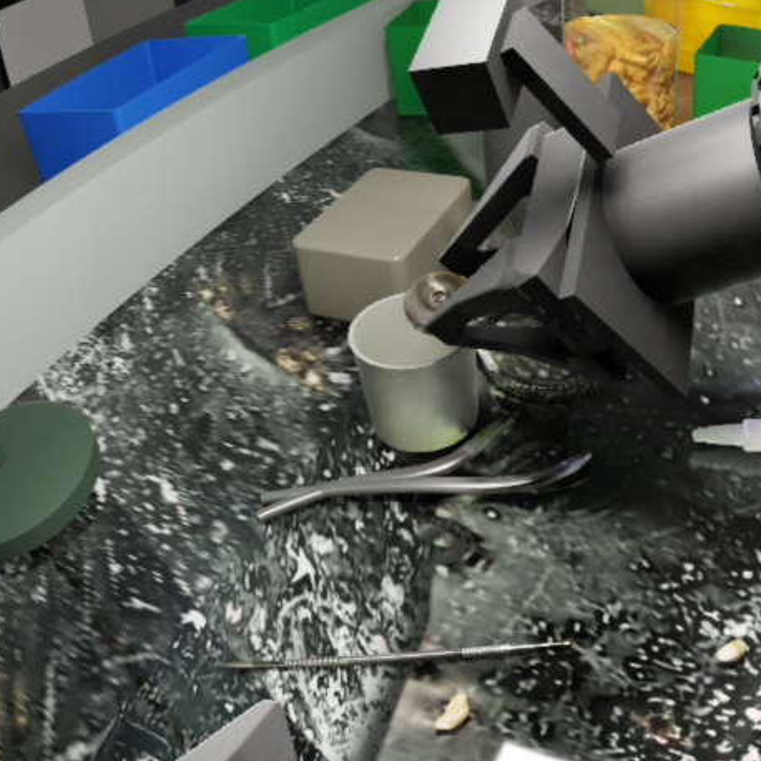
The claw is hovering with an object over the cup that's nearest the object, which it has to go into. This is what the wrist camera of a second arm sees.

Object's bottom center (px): (440, 305)
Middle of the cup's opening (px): (412, 327)
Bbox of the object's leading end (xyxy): [405, 276, 476, 336]
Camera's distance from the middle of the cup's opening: 37.7 cm
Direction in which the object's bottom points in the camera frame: [0.03, 0.50, 0.86]
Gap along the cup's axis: 25 mm
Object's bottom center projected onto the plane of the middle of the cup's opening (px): (446, 351)
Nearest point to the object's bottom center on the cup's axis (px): (405, 283)
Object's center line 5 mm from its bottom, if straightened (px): (439, 296)
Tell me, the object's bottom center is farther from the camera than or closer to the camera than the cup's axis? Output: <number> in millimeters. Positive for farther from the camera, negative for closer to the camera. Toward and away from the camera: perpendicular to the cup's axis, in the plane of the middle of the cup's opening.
-21
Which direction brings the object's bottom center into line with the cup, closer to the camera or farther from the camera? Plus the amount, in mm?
Farther, 21 mm
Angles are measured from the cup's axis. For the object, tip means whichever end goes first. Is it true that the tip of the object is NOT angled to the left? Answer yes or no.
yes
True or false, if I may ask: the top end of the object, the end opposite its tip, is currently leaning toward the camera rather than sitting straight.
True
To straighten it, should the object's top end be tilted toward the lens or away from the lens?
Away from the lens, 20 degrees.
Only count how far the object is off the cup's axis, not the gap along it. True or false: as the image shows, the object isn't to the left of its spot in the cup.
True
